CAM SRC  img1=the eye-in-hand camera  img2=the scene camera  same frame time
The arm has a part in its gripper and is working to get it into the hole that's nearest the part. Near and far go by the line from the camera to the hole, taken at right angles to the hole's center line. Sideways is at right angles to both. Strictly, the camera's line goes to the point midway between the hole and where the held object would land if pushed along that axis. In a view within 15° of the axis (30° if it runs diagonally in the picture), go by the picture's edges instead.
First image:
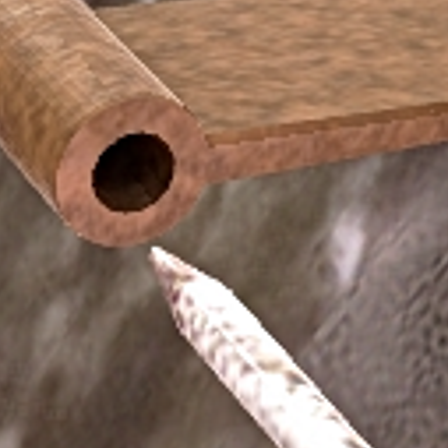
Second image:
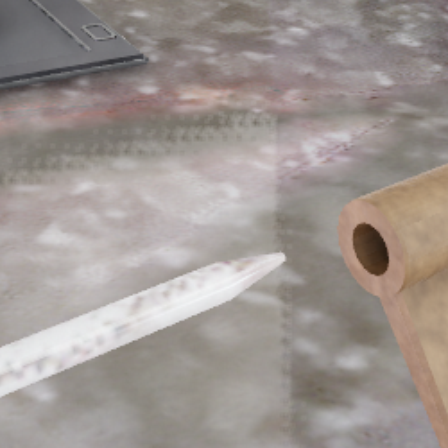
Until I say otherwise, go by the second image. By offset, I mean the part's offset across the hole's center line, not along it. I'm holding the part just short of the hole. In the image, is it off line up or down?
up
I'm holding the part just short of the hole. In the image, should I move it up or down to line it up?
down
